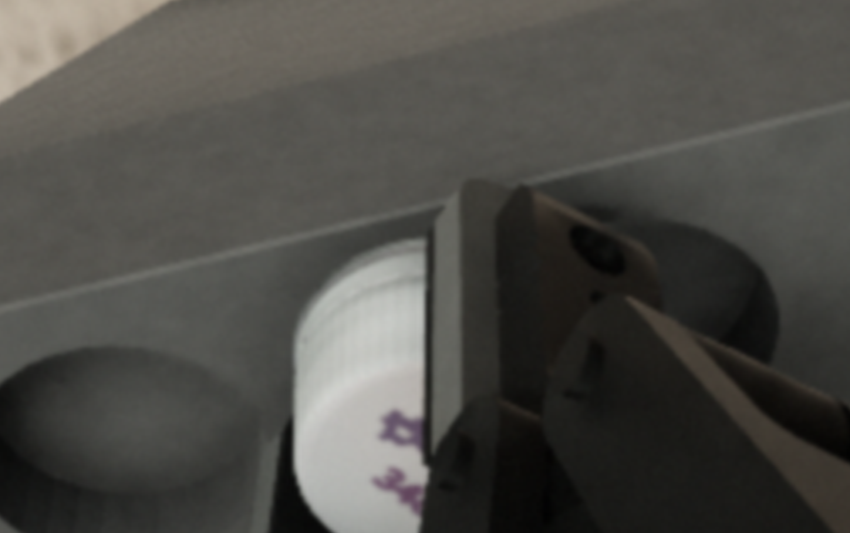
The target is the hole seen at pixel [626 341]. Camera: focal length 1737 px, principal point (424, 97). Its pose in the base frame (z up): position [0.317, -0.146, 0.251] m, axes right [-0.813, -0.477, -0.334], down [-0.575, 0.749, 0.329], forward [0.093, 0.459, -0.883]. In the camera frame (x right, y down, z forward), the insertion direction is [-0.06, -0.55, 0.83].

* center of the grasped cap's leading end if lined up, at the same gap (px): (632, 364)
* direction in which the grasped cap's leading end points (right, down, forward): [0.01, -0.55, 0.84]
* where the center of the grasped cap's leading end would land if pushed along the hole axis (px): (435, 326)
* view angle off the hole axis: 43°
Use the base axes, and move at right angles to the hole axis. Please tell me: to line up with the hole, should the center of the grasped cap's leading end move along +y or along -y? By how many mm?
-y, 7.4 mm
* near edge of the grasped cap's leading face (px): (414, 237)
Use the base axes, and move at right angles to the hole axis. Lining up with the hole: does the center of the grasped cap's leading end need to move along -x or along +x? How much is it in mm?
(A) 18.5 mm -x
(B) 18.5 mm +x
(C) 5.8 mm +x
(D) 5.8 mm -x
A
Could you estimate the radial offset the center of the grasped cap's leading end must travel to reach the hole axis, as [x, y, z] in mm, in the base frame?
[-18.5, -7.4, -9.1]
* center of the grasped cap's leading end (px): (437, 350)
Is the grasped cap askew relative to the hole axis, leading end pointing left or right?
right
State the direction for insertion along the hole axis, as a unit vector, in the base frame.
[0.44, 0.00, -0.90]
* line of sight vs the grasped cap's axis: 42°
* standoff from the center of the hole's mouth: 3.9 mm
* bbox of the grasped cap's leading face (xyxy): [294, 237, 580, 453]
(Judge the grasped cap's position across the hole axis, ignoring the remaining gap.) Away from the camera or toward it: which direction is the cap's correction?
Away from the camera.
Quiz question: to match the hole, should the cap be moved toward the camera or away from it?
Away from it
